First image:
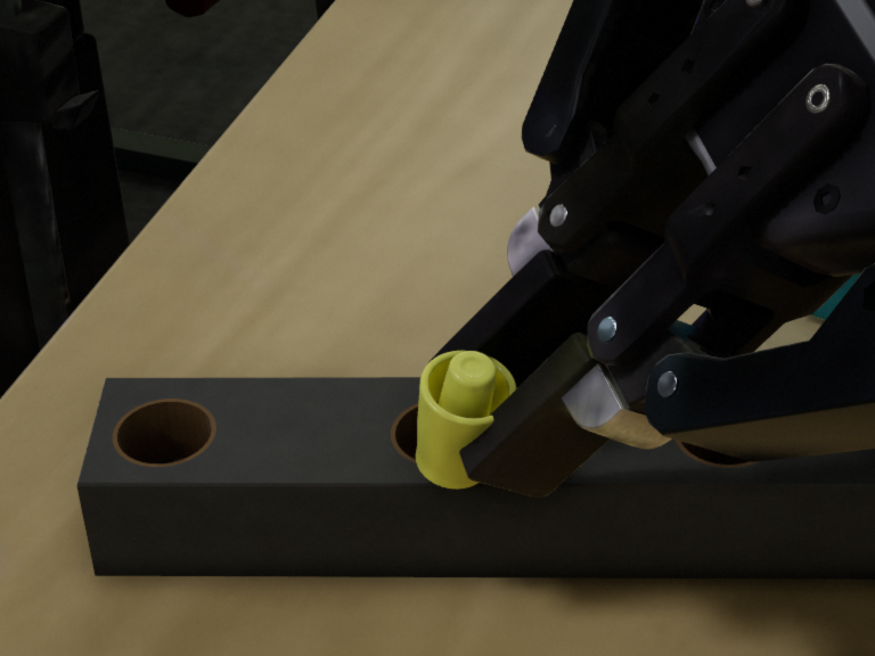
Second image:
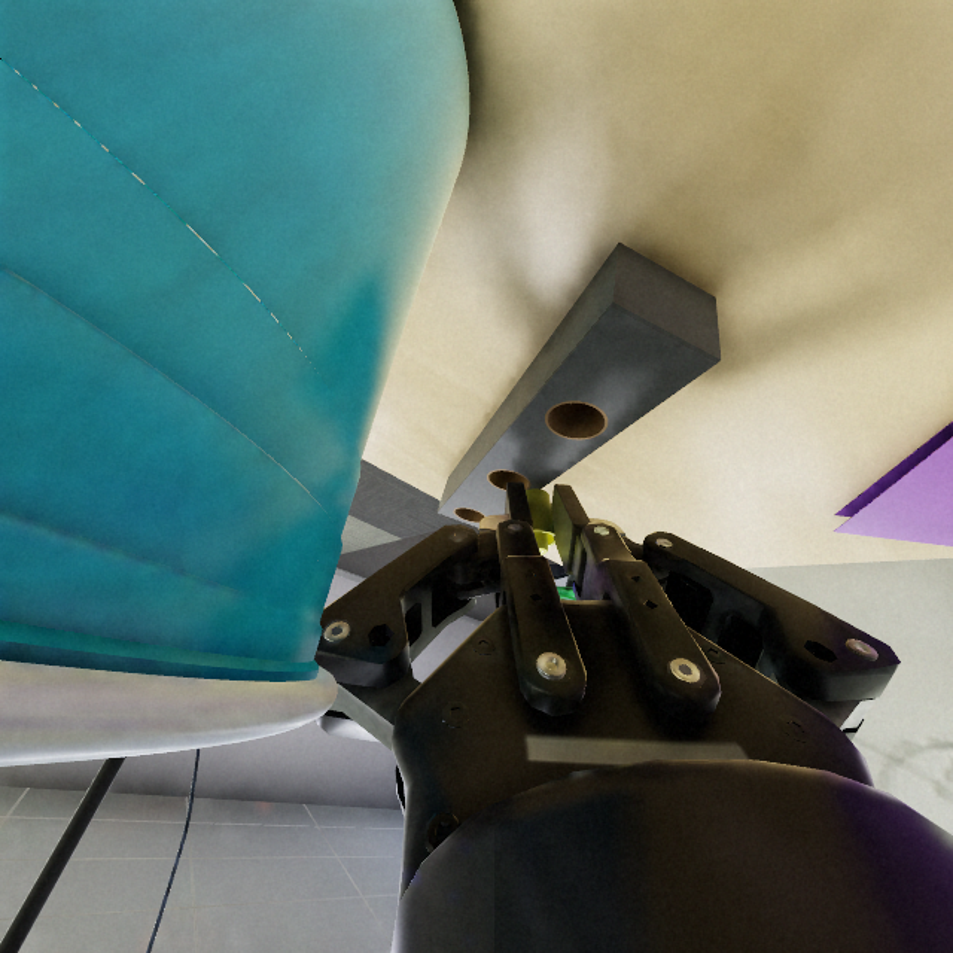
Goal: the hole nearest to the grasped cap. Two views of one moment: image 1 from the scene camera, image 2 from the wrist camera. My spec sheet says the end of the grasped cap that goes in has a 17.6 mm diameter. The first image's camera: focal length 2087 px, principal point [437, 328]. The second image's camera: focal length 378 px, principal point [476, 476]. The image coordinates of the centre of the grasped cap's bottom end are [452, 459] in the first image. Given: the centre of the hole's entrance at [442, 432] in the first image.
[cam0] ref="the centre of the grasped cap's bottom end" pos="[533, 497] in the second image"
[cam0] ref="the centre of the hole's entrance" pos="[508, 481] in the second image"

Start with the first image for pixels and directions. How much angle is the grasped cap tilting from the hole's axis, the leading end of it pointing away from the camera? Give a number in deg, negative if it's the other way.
10
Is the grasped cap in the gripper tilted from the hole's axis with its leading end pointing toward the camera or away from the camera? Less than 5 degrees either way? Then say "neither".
Away
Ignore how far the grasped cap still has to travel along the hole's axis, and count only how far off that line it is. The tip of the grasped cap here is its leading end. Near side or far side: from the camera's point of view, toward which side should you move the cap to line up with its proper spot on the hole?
Far side
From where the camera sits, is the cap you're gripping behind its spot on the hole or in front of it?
In front
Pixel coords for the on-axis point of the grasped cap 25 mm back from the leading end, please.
[470, 377]
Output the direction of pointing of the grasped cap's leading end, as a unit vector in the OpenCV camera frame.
[-0.13, 0.66, 0.73]
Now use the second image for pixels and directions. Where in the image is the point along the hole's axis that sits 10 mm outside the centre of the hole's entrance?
[504, 499]
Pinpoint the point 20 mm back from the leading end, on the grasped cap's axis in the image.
[536, 535]
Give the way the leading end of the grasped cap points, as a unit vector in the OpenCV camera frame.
[0.03, -0.82, 0.57]
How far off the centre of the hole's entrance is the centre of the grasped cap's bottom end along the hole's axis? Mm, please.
4.4 mm
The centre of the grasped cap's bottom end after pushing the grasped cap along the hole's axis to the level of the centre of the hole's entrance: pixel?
[535, 489]
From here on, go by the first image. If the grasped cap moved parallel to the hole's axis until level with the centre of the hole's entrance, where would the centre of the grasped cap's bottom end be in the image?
[453, 476]
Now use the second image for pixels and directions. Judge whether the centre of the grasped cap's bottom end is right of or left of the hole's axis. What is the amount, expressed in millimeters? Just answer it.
Right, 13.3 mm
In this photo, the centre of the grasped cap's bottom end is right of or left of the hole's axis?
Right
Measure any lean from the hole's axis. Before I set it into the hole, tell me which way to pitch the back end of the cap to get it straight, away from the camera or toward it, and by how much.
Away from the camera by 7°
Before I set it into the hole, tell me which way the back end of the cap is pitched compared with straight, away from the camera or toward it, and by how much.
Toward the camera by 7°
